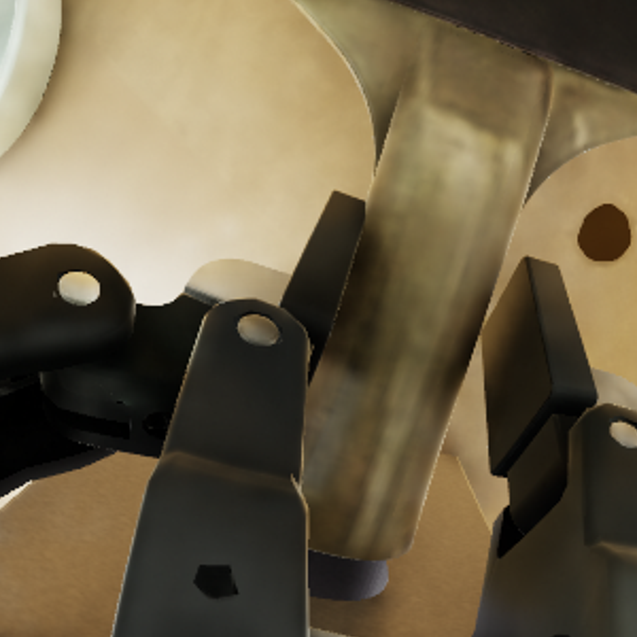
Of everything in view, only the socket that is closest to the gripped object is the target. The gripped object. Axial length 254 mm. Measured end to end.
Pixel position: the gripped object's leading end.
(327, 520)
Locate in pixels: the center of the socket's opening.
(302, 550)
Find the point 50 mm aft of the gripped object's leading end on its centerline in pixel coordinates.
(406, 302)
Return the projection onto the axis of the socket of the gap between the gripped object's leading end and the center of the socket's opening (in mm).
8.2 mm
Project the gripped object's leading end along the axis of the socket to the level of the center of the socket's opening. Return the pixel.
(317, 549)
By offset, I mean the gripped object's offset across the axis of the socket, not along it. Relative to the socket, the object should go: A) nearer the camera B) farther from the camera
A
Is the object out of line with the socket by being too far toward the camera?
No
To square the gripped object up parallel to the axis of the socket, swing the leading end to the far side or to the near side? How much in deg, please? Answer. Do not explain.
0°
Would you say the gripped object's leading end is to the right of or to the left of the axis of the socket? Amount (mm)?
right, 2.8 mm
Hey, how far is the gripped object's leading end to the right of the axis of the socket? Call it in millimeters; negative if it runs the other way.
2.8
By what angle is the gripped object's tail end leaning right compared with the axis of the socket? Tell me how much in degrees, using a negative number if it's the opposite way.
2
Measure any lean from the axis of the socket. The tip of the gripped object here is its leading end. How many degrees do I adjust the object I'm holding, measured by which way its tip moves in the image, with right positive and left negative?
2°
